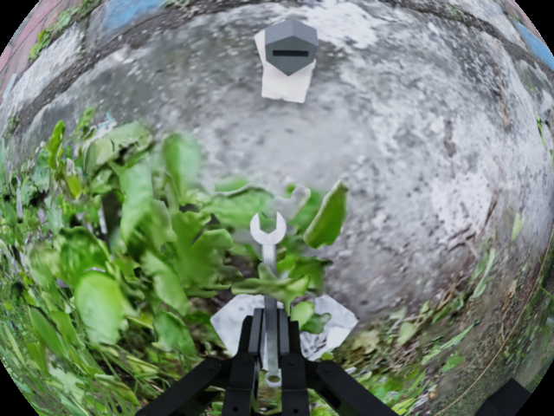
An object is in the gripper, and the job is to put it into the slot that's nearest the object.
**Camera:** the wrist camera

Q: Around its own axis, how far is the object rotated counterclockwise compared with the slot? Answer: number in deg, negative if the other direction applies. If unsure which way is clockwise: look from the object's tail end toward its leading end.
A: 1
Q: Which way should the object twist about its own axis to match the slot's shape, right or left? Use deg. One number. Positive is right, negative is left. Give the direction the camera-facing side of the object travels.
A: 1
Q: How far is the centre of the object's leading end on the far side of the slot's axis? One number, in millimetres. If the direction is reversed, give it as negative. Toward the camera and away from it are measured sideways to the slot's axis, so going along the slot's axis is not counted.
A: -6.7
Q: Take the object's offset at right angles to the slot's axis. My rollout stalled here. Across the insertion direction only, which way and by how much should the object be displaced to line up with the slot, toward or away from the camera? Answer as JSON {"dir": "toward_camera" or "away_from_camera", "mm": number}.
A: {"dir": "away_from_camera", "mm": 6.7}
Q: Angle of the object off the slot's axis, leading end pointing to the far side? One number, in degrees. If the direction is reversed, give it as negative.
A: 0
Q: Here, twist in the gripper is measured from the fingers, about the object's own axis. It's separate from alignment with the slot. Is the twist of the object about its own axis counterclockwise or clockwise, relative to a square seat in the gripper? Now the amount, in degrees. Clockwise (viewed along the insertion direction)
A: 0°
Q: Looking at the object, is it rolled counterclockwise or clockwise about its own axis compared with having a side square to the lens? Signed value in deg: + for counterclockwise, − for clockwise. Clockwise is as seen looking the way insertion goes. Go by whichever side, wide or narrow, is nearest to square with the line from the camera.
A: 4
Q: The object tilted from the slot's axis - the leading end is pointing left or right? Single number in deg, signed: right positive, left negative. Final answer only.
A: -1
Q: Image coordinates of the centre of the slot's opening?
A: [290, 53]
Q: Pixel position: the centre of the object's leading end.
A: [267, 211]
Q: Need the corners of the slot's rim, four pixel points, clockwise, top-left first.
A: [272, 50], [309, 51], [308, 56], [272, 56]
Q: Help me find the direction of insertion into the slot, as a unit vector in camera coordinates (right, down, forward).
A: [-0.01, -1.00, -0.06]
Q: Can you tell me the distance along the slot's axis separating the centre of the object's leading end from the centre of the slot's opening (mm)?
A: 116.1
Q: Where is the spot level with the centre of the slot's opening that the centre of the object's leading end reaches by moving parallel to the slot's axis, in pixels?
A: [267, 48]
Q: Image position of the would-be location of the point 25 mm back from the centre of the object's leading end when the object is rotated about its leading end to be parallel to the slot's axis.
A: [268, 250]
